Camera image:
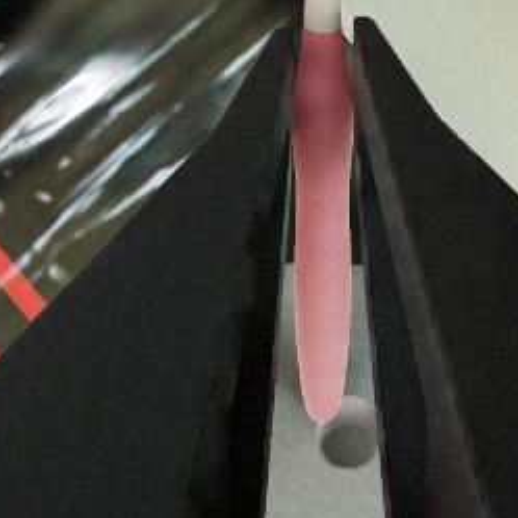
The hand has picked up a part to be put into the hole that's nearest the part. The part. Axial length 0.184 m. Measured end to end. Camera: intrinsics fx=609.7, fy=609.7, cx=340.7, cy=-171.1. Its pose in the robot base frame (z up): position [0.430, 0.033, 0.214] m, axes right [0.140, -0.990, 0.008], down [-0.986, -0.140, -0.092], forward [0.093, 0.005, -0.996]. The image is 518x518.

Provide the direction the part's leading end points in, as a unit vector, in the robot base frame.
[-0.89, -0.12, -0.43]
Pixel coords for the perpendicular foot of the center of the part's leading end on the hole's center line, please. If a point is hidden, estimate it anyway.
(348, 424)
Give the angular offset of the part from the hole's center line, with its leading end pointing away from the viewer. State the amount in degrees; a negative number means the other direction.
1
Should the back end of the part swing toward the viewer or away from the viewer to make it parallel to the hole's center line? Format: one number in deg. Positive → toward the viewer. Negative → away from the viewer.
-1
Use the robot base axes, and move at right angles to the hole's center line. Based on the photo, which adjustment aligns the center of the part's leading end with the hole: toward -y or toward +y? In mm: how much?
-y, 5.9 mm
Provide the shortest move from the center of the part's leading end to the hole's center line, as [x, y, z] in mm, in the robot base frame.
[0.3, -5.9, 1.3]
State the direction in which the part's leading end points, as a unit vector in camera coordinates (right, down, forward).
[-0.01, 0.94, 0.35]
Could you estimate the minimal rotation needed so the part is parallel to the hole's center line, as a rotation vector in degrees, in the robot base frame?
[0, 1, 1]
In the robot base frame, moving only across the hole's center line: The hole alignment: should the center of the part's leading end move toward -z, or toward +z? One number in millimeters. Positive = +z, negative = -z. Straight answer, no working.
1.3
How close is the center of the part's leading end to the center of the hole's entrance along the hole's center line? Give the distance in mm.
2.4 mm
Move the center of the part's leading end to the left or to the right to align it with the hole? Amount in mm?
Right, 5.9 mm
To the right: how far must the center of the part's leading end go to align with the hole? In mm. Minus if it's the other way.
5.9
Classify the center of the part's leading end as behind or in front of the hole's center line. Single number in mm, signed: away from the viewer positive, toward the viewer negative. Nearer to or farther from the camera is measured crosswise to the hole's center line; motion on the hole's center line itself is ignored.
1.4
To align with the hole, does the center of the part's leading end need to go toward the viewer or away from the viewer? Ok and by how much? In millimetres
Toward, 1.4 mm
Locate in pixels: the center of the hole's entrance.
(348, 430)
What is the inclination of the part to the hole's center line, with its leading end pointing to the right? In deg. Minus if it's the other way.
-1
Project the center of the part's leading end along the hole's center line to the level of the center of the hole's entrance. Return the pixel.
(322, 423)
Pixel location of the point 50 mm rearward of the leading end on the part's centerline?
(322, 268)
